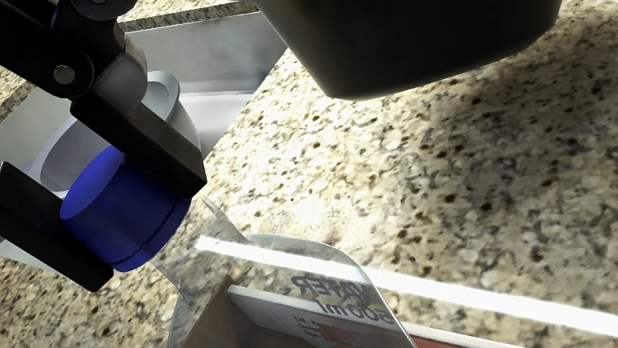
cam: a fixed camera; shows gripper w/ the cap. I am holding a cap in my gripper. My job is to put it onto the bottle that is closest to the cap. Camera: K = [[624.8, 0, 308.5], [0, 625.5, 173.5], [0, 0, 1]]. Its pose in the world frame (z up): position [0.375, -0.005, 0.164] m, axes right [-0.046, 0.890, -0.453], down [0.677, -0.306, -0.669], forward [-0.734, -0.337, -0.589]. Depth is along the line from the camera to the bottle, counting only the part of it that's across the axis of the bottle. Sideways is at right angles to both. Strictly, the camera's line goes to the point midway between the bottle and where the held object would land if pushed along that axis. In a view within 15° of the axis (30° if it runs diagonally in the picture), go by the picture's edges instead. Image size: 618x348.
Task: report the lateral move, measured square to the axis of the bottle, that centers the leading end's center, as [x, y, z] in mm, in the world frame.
[-3.8, 2.1, 0.0]
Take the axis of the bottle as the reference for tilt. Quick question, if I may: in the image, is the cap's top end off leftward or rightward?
It is off 9° leftward.
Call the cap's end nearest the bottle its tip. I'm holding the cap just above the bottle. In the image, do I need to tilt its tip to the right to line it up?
No
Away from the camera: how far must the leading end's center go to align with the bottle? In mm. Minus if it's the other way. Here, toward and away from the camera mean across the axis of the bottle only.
1.6
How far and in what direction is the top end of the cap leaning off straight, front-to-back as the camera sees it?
8° away from the camera
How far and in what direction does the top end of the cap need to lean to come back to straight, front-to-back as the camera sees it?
8° toward the camera
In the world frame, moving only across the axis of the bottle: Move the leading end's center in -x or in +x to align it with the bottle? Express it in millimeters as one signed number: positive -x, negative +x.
3.8
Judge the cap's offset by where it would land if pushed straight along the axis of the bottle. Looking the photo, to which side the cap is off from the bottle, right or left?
Left
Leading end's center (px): (155, 224)
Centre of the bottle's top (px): (179, 228)
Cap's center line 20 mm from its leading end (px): (97, 182)
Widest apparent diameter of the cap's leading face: 117 px
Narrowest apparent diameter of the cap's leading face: 44 px
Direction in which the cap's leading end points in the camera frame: [0.63, 0.59, 0.51]
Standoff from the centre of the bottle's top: 7.6 mm
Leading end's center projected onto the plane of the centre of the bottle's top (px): (171, 240)
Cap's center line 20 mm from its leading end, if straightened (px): (109, 176)
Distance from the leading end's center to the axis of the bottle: 4.3 mm
